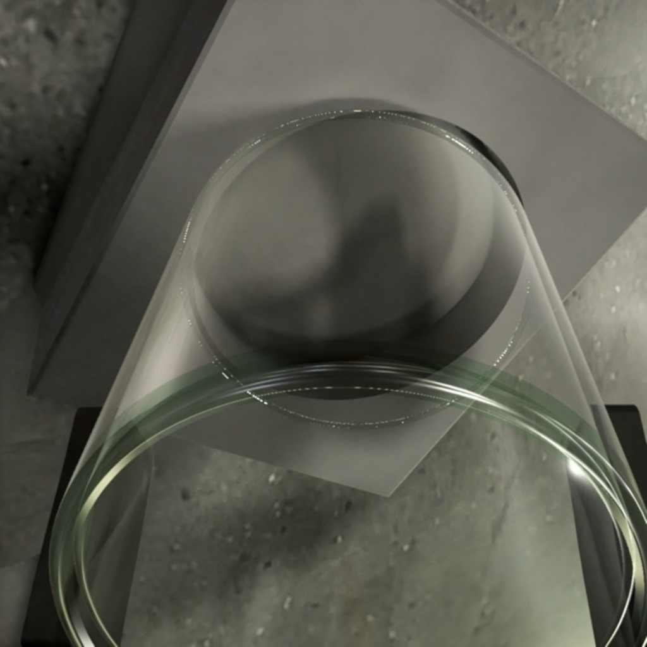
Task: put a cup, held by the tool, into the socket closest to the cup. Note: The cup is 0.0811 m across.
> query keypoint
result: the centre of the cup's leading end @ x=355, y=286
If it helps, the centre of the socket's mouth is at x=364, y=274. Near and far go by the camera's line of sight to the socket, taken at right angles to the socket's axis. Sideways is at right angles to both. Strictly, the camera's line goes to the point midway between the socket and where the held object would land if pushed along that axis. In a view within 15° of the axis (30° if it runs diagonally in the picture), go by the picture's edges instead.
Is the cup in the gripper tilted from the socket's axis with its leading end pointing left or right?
right
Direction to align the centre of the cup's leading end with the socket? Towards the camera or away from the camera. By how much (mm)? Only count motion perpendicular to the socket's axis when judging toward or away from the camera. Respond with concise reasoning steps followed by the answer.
Leading end at x=355, y=286, socket at x=364, y=274
Gap along the axis ≈ 13.7 mm
Pushed straight in, it lands at x=343, y=254
Its miss has a component of 26.8 px towards the camera
Scale that way ≈ 3.3 px/mm
Offset = 26.8 / 3.3 = 8.1 mm
So: 8.1 mm away
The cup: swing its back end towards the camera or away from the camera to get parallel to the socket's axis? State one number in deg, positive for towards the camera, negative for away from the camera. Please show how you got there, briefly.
Leading end at x=355, y=286
50 mm back along its center line: x=352, y=420
If it were straight, that would be at x=418, y=443
The difference has a component of 38.3 px towards the camera
At about 3.89 px/mm, that's 38.3 / 3.89 = 9.8 mm
Its back end leans asin(9.8 / 50) = 11° that way, so its leading end points away from the camera
So: -11
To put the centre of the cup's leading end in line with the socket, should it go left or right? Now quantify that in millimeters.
3.1 mm right
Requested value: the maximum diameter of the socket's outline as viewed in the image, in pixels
342
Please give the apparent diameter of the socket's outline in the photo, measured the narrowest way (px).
276
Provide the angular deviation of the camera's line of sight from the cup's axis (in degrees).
27
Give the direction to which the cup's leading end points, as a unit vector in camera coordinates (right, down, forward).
[0.05, -0.50, 0.86]
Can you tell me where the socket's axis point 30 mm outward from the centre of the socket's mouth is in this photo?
x=396, y=349
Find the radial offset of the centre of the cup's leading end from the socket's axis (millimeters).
8.7
